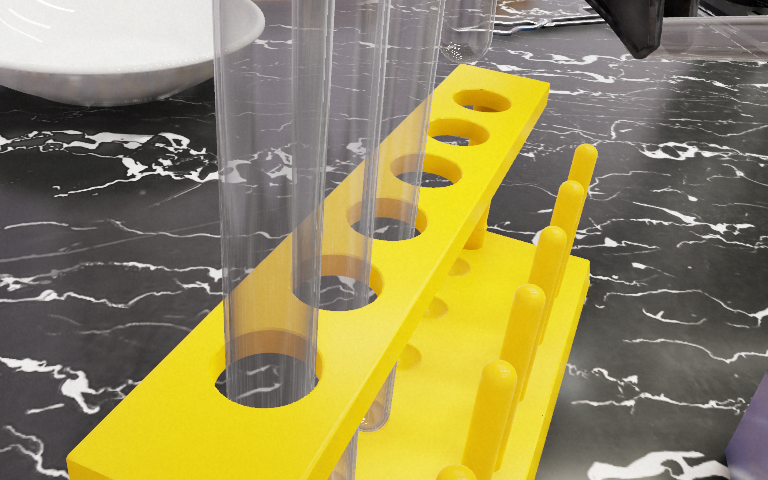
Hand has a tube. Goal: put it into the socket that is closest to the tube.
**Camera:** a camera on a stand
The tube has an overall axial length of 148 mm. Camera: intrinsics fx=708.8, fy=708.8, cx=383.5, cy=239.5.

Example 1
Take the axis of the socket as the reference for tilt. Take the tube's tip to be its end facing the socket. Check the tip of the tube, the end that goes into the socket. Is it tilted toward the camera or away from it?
Away from it
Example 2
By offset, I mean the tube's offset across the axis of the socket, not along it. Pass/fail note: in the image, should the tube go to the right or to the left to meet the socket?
To the left
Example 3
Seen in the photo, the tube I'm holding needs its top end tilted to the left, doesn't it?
No
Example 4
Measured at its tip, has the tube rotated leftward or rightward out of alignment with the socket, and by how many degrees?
Rightward, 3°
